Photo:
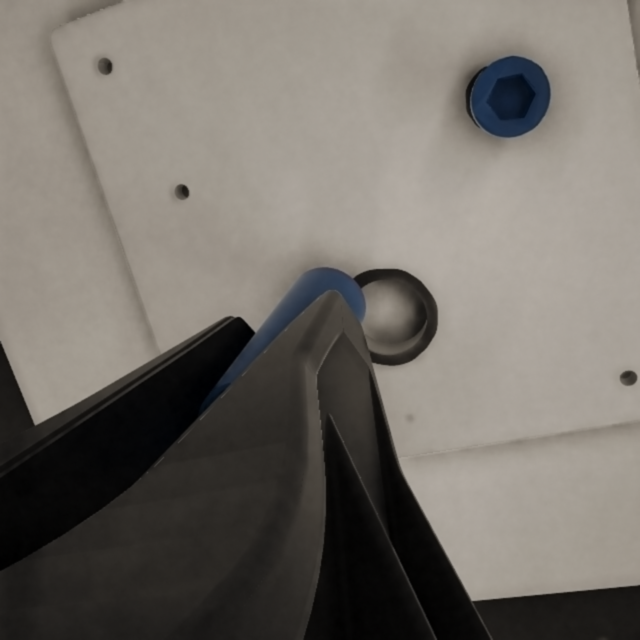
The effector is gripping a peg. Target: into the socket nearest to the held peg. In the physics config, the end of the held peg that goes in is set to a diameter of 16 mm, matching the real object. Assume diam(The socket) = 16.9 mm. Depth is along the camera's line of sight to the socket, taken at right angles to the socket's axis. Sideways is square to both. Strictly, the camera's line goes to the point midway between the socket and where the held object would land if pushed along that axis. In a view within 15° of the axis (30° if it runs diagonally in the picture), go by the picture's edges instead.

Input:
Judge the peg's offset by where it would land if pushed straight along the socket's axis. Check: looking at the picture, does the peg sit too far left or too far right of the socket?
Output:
Too far left
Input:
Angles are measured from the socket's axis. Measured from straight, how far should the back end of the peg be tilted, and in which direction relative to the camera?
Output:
5.7°, toward the camera
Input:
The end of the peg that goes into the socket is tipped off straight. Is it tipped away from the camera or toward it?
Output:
toward
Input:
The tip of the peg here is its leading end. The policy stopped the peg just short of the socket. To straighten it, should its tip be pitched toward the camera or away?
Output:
Its tip should be pitched away from the camera.
